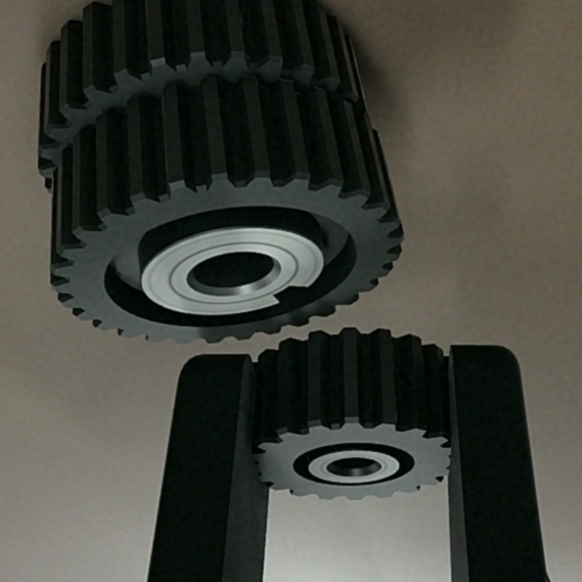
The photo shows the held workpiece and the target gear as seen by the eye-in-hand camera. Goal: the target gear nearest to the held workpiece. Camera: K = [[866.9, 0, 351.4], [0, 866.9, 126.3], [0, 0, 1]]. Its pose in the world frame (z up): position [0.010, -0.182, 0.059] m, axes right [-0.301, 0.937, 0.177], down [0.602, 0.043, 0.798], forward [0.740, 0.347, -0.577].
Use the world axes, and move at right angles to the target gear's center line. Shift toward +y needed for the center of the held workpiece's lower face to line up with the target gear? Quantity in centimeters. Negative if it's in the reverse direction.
-1.5
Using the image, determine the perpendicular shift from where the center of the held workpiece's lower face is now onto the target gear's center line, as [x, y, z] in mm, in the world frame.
[-13.3, -15.0, 0.0]
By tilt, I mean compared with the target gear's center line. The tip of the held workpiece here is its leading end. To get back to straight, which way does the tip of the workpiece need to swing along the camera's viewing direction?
Toward the camera
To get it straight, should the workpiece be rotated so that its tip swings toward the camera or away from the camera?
Toward the camera
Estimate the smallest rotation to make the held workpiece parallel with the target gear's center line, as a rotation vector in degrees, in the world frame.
[-10, 2, 0]
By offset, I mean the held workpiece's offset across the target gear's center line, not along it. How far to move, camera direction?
17 mm toward the camera.
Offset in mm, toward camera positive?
-17 mm
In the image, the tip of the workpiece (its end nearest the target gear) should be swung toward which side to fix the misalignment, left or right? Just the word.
left
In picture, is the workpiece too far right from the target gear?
Yes
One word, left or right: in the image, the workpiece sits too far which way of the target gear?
right
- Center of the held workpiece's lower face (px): (351, 375)
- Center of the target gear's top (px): (233, 274)
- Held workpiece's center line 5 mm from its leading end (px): (352, 421)
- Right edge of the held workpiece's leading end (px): (456, 371)
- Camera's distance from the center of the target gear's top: 8.3 cm
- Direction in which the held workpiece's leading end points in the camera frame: [-0.03, -0.76, 0.65]
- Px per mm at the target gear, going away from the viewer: 5.0
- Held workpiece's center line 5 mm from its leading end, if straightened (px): (360, 421)
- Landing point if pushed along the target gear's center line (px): (343, 329)
